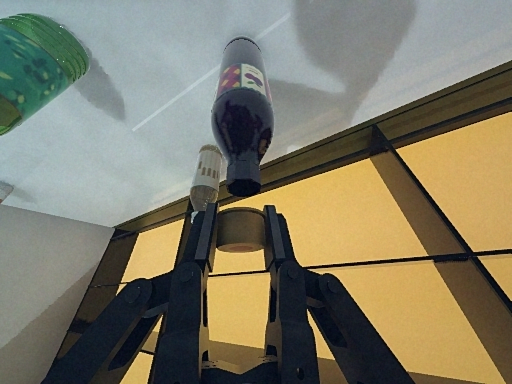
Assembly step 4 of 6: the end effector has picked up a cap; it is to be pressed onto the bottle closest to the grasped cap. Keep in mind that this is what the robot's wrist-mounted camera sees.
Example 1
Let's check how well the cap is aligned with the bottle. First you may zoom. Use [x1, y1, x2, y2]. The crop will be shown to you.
[170, 150, 280, 260]
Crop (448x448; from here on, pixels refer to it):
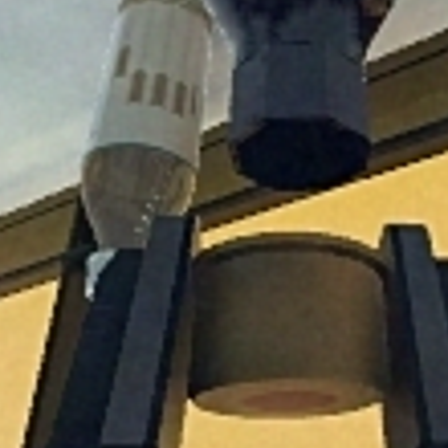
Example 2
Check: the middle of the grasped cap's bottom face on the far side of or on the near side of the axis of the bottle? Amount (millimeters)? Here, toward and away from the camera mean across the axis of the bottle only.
Far side, 4.2 mm
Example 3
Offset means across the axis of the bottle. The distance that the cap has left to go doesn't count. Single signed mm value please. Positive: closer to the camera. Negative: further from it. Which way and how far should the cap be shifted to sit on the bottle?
4.2
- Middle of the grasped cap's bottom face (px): [291, 275]
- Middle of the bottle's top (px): [300, 158]
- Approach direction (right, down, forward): [-0.04, -0.85, 0.53]
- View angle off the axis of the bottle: 57°
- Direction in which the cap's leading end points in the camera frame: [-0.04, -0.85, 0.53]
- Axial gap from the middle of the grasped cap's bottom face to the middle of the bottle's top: 20.4 mm
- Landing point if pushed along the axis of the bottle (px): [292, 170]
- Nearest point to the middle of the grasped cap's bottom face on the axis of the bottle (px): [299, 264]
